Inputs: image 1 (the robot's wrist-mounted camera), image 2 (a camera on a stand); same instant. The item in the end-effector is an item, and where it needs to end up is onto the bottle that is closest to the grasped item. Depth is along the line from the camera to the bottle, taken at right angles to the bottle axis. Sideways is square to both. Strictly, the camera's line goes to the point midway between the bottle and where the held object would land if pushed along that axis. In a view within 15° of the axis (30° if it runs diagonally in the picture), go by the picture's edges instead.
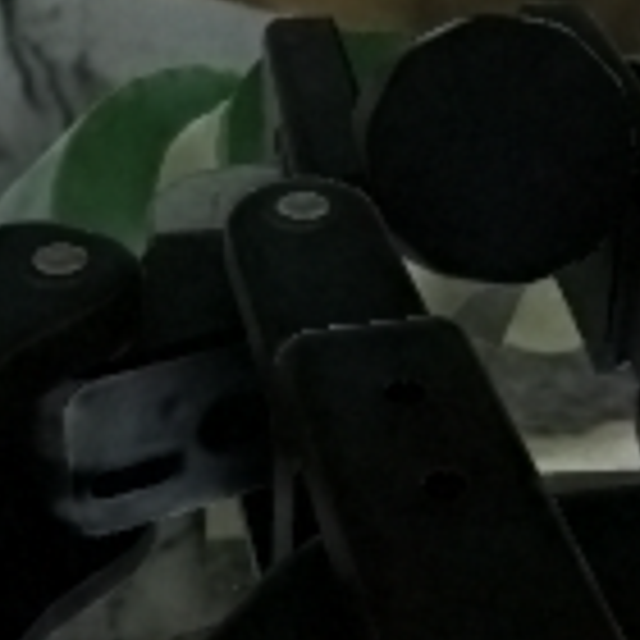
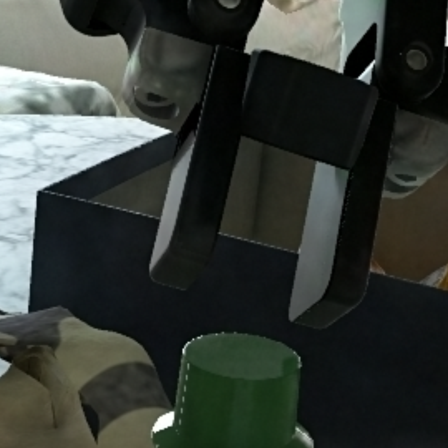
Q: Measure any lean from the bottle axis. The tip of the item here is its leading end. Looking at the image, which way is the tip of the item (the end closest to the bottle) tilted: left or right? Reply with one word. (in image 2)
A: left

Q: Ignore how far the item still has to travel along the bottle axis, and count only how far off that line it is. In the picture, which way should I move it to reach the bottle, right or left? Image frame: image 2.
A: left

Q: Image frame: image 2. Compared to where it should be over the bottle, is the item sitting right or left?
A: right

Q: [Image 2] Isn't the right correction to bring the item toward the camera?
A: Yes

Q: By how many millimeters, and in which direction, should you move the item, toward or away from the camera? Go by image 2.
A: 10.0 mm toward the camera

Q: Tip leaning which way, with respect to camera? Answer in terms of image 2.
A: Toward the camera.

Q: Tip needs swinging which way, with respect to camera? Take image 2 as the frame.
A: Away from the camera.

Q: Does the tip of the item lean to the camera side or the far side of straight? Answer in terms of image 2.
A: It leans to the camera side, by 12°.
